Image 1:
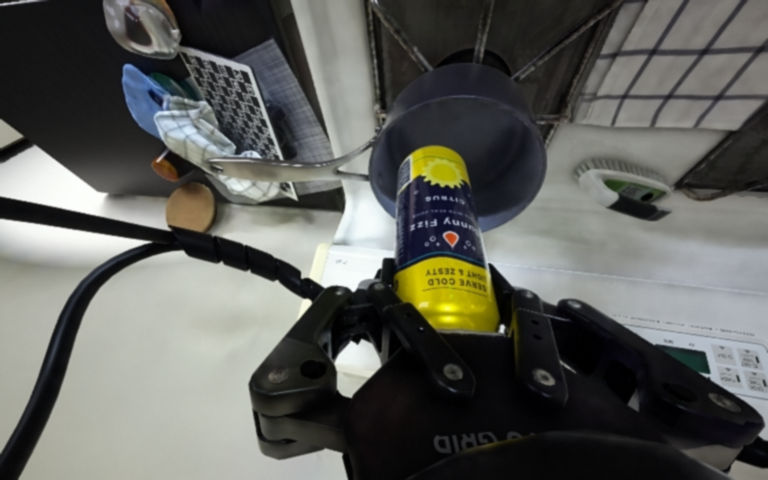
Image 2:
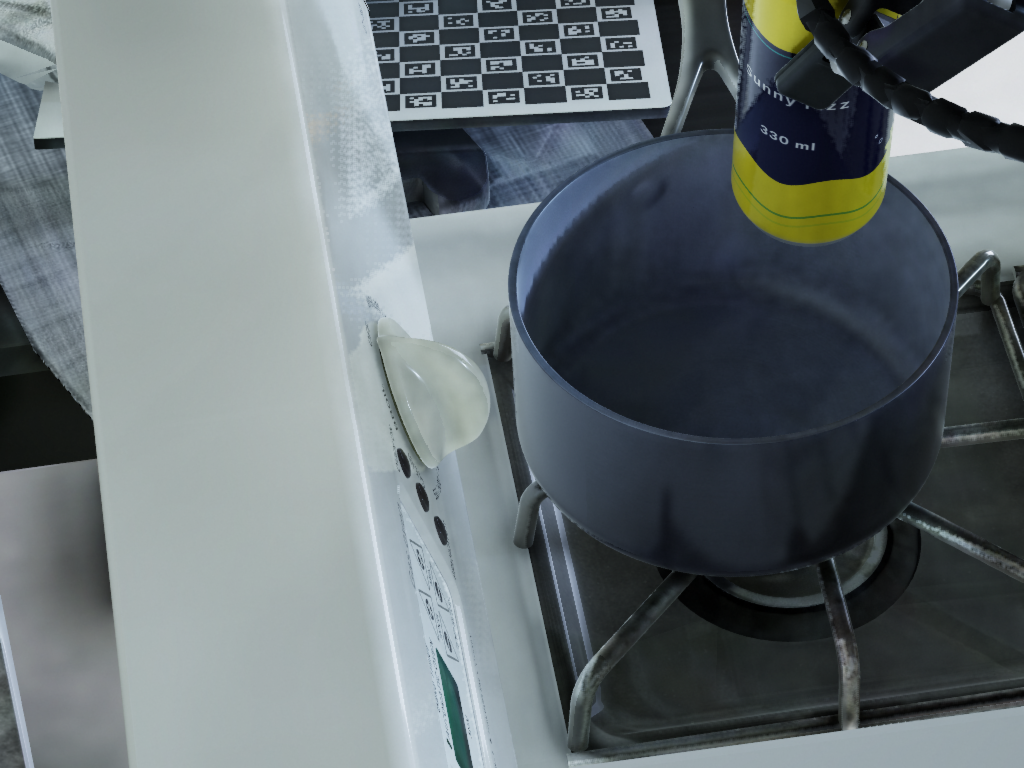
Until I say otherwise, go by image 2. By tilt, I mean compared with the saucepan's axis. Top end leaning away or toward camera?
toward

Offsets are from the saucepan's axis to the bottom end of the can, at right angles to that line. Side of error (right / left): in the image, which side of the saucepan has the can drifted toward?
Right

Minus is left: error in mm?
26.3 mm

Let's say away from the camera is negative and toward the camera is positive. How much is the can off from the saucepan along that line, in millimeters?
-24.6 mm

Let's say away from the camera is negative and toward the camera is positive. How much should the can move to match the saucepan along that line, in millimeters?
+24.6 mm

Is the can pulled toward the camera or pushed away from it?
pushed

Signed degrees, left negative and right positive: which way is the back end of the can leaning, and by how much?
+2°

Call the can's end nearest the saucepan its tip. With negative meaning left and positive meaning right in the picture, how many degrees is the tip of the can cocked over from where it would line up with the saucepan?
-2°

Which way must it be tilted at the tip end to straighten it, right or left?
right
